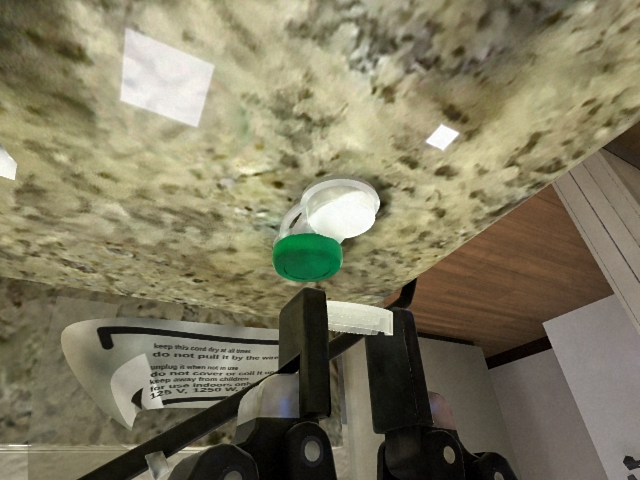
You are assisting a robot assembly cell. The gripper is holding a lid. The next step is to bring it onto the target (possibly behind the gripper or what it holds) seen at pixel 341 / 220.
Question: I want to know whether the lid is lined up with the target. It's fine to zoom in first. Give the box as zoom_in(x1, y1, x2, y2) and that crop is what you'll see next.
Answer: zoom_in(230, 140, 460, 370)
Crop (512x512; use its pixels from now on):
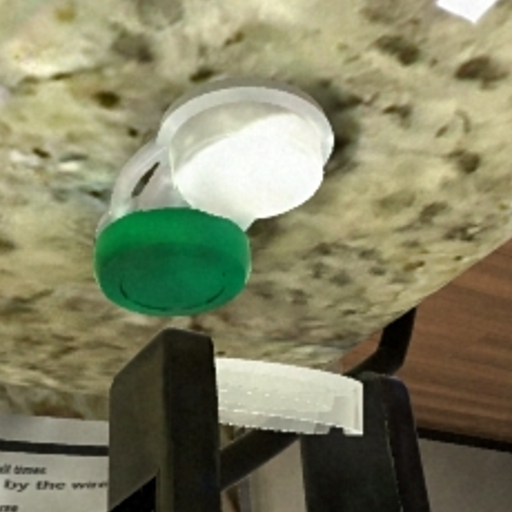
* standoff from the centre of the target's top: 35 mm
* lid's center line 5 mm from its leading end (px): (258, 406)
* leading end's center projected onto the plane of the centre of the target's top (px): (245, 198)
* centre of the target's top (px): (247, 179)
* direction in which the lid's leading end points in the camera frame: [0.13, -0.95, 0.29]
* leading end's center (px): (261, 374)
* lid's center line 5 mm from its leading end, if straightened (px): (264, 404)
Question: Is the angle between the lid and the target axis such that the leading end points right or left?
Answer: right
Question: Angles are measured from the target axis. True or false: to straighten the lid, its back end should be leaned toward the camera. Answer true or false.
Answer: true
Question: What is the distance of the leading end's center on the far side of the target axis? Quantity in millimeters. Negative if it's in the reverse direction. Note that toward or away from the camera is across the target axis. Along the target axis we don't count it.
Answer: 6
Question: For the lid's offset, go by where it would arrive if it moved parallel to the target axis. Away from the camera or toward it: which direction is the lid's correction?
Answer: Toward the camera.
